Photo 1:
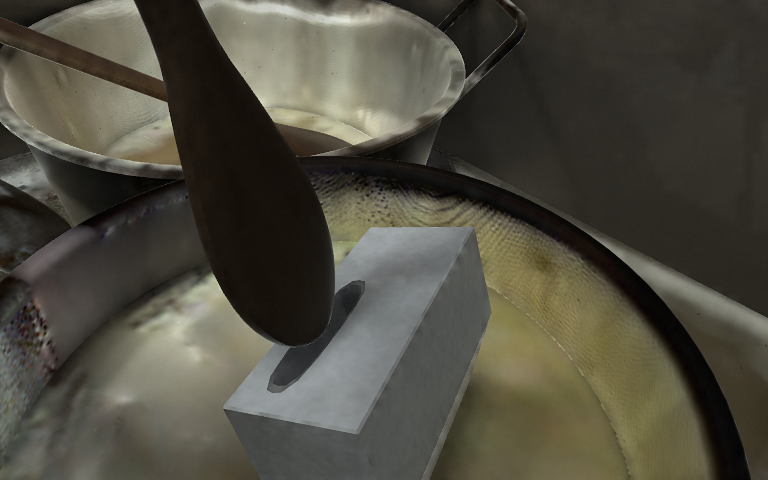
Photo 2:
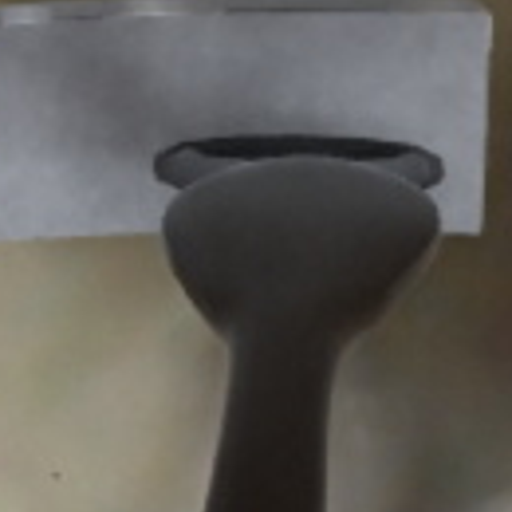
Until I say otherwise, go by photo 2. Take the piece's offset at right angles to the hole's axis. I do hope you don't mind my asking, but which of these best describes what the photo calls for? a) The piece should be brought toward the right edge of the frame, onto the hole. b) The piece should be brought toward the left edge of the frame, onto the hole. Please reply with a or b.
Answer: b
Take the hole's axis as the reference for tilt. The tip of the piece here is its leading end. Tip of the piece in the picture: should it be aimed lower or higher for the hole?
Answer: lower
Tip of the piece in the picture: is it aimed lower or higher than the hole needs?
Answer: higher
